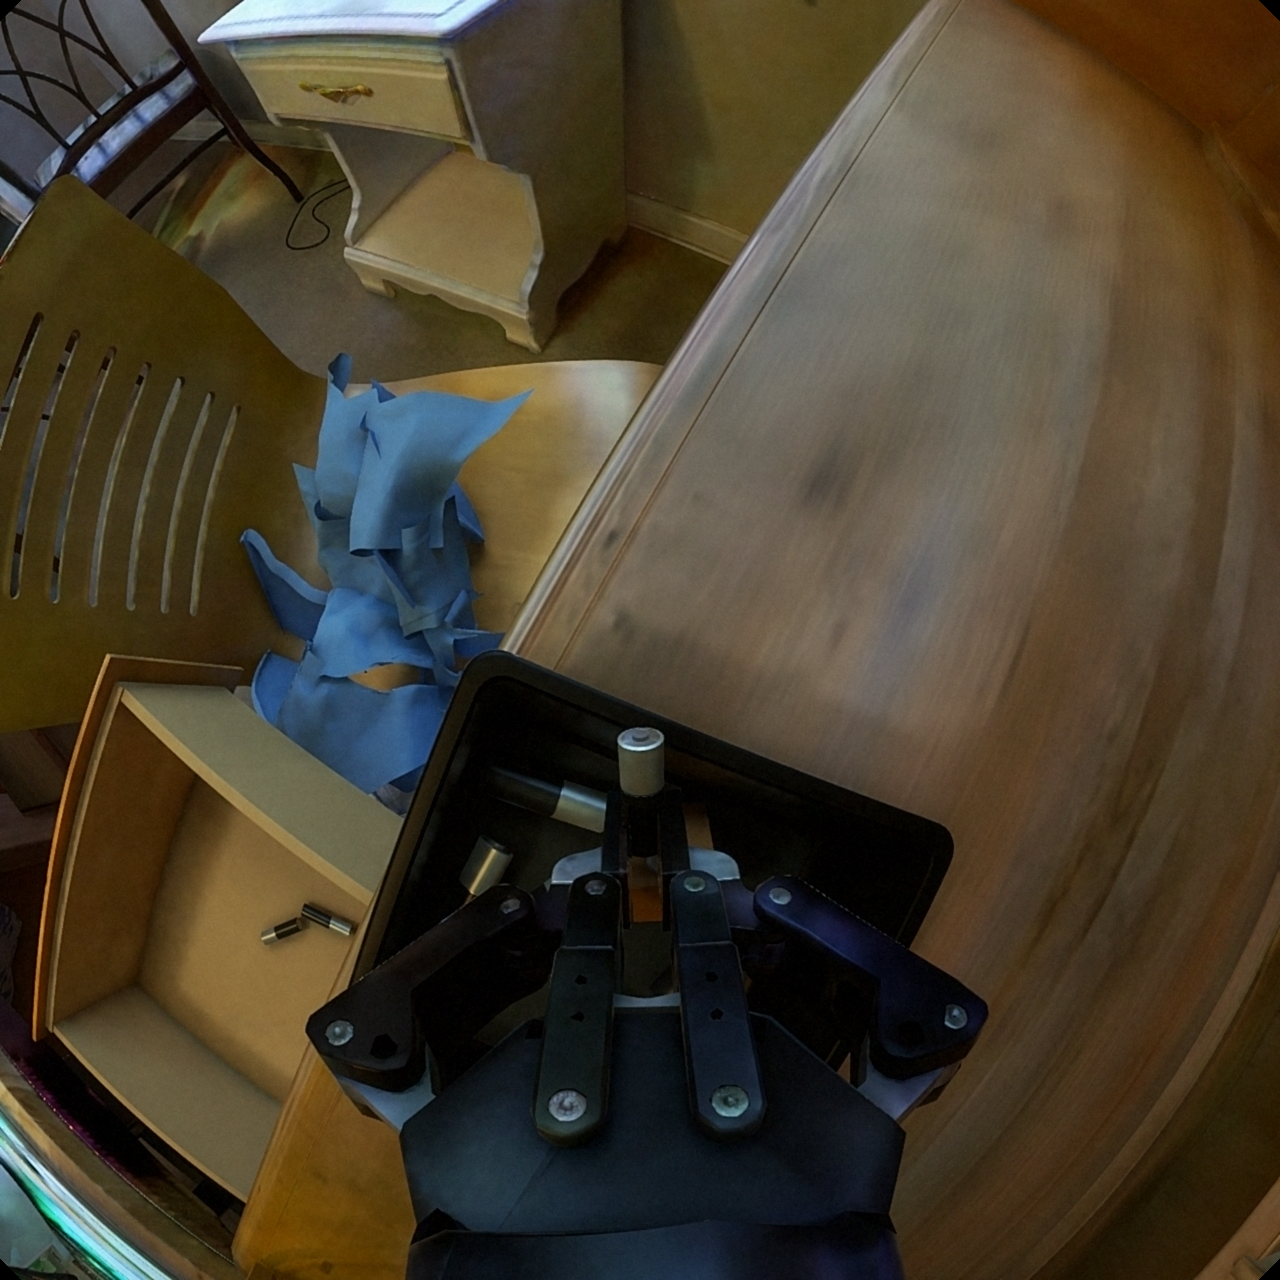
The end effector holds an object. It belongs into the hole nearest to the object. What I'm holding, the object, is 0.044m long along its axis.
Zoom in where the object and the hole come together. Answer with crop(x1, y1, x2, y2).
crop(540, 720, 740, 920)
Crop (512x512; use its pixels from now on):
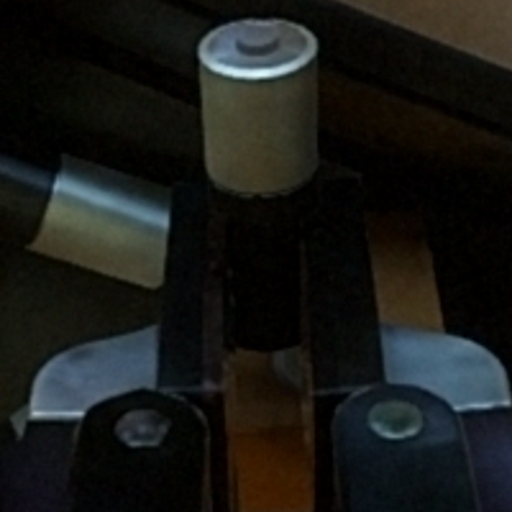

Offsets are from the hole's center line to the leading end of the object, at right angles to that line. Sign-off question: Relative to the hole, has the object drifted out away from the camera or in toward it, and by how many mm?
In toward the camera, 2.8 mm

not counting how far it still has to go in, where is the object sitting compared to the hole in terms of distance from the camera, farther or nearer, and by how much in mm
nearer, 2.8 mm

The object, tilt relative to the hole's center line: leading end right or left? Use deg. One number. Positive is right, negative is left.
0

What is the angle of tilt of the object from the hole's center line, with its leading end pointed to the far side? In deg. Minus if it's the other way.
-1

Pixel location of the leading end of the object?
(268, 325)

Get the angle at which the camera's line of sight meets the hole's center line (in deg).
40°

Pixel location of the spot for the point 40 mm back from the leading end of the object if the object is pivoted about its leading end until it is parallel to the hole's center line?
(258, 68)

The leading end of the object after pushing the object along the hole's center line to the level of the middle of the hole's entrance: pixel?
(270, 377)

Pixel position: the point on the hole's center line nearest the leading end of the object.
(338, 307)
